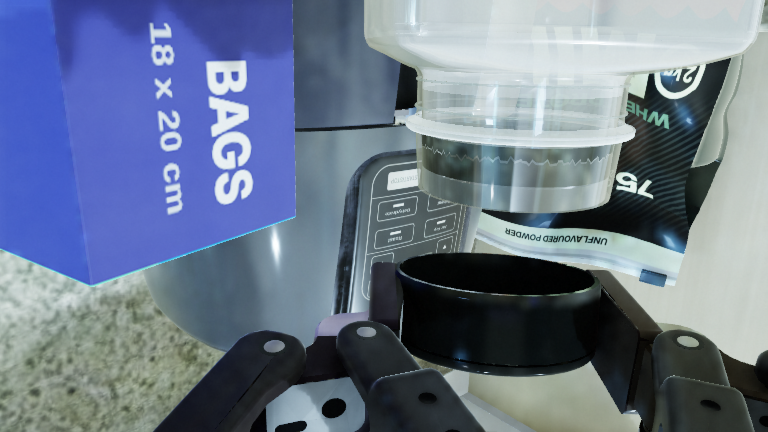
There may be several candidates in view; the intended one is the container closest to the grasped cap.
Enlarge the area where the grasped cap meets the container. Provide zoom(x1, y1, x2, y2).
zoom(320, 50, 690, 420)
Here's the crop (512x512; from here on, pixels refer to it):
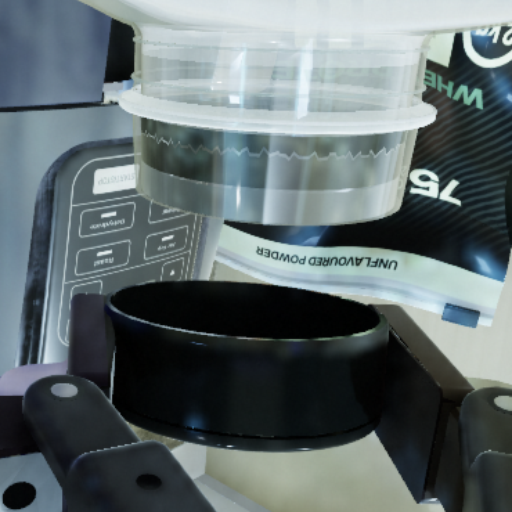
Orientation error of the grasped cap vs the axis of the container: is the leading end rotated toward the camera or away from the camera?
away
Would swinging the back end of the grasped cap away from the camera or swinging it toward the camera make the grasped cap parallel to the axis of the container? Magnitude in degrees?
away, 9 deg
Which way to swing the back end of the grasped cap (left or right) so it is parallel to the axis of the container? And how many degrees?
left, 1 deg
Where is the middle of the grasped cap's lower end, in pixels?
[241, 305]
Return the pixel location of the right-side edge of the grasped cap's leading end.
[388, 317]
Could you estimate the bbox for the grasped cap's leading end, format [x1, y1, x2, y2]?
[102, 279, 388, 341]
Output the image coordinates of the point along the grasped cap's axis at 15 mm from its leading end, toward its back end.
[236, 379]
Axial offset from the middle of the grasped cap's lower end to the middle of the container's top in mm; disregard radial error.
23 mm
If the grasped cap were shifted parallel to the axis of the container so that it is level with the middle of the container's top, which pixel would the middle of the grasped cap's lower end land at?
[250, 190]
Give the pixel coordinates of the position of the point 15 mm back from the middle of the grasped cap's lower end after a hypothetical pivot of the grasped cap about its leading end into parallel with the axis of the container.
[235, 375]
